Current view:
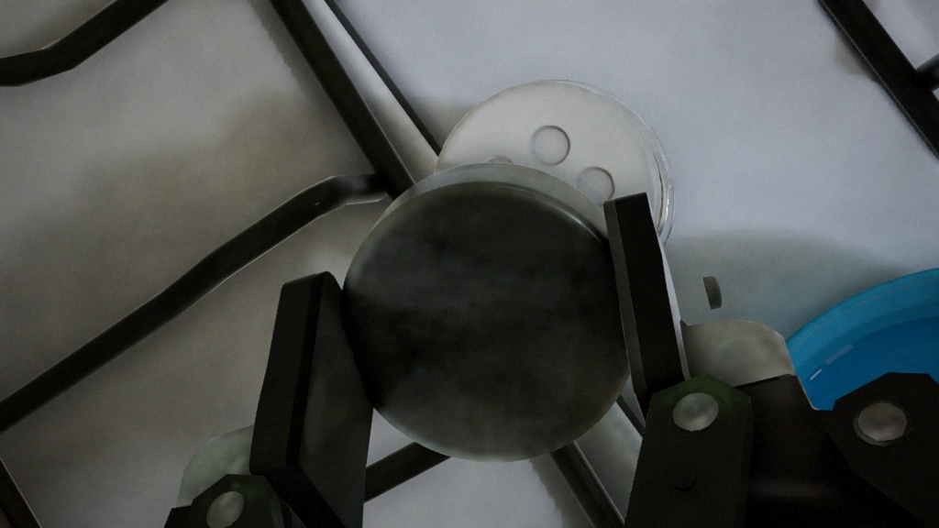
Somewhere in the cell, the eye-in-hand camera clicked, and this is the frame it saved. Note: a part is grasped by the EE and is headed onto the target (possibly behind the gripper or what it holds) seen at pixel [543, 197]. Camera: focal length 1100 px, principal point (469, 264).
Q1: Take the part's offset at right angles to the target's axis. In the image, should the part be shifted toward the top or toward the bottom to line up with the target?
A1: Toward the top
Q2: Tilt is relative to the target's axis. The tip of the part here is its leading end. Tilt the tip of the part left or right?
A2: Right
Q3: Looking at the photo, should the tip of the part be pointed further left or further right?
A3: It should be pointed further right.
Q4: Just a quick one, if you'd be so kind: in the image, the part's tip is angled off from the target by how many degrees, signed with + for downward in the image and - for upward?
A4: -16°
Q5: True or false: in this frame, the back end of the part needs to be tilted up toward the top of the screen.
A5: True
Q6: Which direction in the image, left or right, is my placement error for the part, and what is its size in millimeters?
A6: Left, 6.6 mm
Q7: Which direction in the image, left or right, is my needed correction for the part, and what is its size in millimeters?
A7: Right, 6.6 mm
